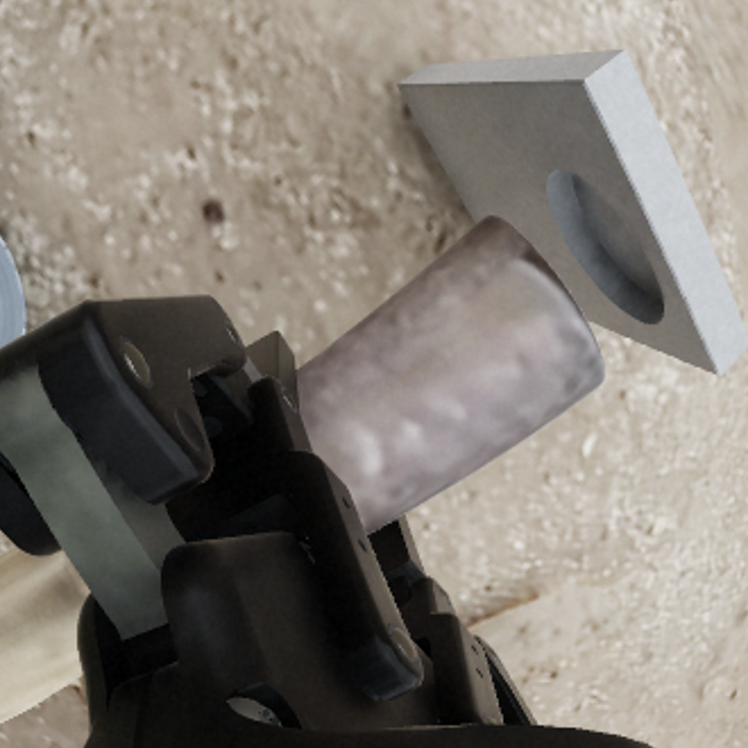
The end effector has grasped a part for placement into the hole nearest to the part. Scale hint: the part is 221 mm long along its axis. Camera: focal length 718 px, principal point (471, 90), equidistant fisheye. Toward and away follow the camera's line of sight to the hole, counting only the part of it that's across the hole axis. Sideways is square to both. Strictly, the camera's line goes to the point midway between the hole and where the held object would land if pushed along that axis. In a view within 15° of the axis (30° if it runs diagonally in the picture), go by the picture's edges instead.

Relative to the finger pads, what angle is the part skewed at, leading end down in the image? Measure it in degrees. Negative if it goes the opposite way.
-1
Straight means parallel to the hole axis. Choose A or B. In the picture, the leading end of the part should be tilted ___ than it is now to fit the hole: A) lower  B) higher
B
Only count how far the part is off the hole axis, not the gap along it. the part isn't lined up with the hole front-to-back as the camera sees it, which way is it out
forward, toward the camera
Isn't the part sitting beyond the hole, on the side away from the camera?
No
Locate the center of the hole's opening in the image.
(603, 250)
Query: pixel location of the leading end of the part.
(544, 301)
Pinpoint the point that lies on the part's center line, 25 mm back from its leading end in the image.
(469, 359)
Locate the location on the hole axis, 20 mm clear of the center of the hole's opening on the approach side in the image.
(554, 292)
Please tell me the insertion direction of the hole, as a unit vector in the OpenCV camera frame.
[0.76, -0.52, 0.39]
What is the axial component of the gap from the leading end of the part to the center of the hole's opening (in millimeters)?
28
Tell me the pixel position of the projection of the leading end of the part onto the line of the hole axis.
(532, 310)
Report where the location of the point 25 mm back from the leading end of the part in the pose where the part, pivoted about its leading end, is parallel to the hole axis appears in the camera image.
(470, 361)
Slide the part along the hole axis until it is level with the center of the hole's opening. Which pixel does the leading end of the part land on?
(619, 236)
